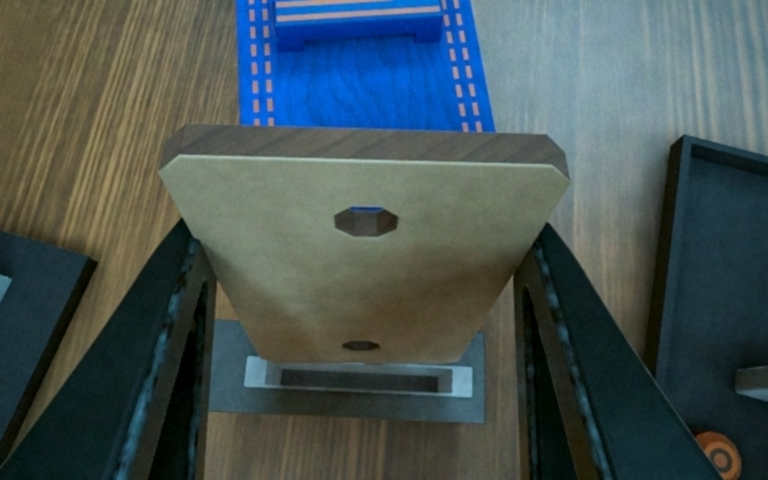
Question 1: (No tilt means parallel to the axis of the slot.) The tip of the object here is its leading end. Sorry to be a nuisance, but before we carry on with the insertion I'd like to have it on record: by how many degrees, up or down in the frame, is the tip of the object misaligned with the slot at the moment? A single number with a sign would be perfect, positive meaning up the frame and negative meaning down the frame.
-10°
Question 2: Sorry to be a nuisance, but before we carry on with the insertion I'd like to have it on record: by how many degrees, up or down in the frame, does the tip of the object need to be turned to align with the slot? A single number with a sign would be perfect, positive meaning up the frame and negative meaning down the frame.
+10°
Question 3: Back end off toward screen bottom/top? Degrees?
Toward screen top, 10°
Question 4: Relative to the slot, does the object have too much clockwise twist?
No.
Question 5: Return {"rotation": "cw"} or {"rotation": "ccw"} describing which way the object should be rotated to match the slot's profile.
{"rotation": "cw"}
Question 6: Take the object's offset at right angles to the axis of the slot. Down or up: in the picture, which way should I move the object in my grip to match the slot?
down
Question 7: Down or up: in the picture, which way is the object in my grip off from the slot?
up
